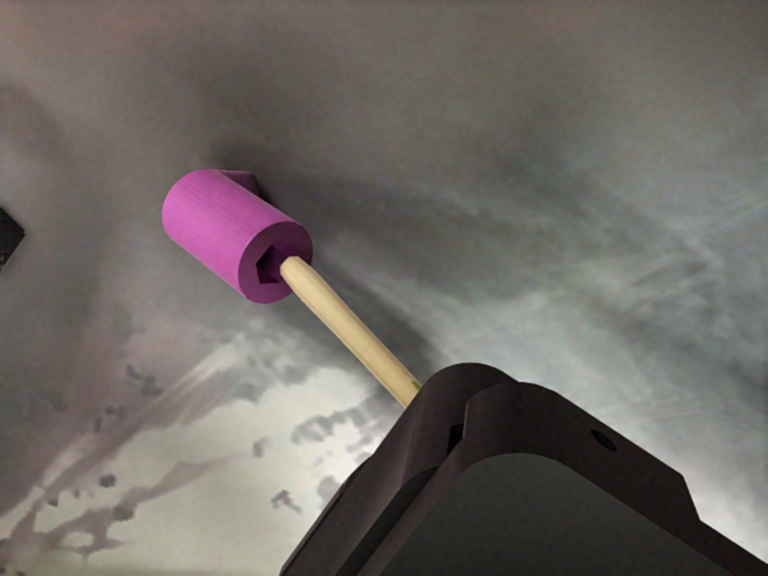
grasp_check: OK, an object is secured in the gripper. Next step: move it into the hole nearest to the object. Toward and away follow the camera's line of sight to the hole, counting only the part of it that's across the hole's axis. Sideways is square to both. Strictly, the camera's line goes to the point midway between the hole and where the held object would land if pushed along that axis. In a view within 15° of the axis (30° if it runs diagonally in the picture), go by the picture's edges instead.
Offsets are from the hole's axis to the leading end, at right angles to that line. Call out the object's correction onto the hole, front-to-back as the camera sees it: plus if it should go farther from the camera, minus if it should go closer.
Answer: -1.0 mm
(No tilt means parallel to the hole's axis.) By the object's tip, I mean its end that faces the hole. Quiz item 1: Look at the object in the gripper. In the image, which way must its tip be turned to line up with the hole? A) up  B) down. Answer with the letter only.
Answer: B
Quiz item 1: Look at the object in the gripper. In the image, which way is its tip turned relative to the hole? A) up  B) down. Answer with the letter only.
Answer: A
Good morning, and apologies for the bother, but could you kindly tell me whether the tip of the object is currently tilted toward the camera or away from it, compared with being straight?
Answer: Toward
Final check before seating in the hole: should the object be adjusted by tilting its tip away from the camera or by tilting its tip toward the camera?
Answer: It should be adjusted by tilting its tip 10° away from the camera.
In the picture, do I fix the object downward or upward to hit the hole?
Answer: Fix it downward in the picture.
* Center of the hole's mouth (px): (276, 263)
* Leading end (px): (286, 262)
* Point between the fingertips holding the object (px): (491, 477)
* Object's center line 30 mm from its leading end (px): (362, 342)
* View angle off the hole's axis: 44°
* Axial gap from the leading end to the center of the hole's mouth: 1.5 mm
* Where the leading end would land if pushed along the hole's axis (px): (282, 259)
